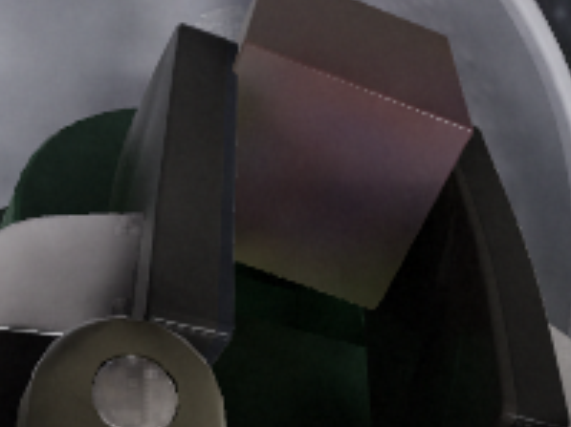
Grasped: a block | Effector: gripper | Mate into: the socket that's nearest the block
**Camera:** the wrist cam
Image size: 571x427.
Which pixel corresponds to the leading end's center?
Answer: [279, 210]
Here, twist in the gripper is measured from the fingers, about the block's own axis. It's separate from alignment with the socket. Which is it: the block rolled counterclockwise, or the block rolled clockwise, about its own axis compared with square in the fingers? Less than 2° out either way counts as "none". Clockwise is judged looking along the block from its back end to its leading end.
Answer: clockwise
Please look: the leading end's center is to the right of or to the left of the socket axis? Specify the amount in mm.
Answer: left, 0.5 mm
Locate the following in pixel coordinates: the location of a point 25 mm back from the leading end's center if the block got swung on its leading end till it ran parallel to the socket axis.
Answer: [369, 41]
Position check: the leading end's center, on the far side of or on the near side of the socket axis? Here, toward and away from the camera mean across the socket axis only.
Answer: near side
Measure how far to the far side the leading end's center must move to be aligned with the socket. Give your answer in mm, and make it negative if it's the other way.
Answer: 2.4
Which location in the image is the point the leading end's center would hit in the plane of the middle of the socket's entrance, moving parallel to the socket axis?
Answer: [254, 257]
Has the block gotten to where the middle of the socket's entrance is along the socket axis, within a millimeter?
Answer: no
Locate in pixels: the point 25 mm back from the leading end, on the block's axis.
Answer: [359, 38]
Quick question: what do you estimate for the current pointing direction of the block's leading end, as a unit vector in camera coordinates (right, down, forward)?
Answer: [-0.38, 0.86, 0.34]
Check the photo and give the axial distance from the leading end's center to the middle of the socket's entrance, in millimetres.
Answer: 7.7 mm
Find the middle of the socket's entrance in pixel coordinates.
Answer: [263, 249]
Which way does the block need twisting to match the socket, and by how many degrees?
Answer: Counterclockwise, 9.8°
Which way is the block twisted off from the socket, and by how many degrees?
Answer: Clockwise, 9.8°
